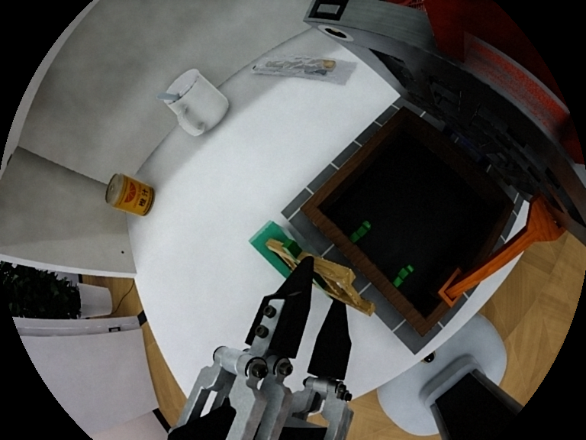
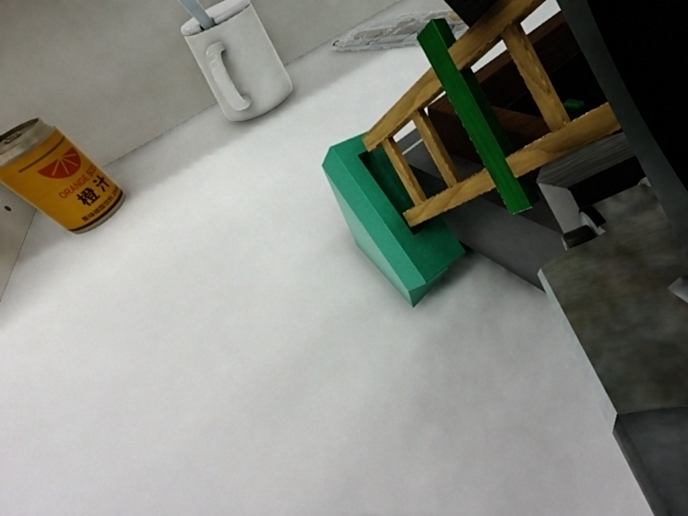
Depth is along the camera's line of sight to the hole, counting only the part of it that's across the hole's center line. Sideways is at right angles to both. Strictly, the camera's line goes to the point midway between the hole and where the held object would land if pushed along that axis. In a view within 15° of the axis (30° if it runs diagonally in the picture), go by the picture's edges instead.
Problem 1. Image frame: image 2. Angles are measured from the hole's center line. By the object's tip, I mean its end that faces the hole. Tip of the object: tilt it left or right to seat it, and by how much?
Right by 10°

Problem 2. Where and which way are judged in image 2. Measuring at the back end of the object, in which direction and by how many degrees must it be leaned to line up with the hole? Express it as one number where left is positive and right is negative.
+10°

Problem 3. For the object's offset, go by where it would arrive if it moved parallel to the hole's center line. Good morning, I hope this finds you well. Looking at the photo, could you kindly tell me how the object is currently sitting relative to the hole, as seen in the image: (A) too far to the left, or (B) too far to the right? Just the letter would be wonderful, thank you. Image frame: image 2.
A

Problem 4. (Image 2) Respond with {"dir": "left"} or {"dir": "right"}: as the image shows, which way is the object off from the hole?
{"dir": "left"}
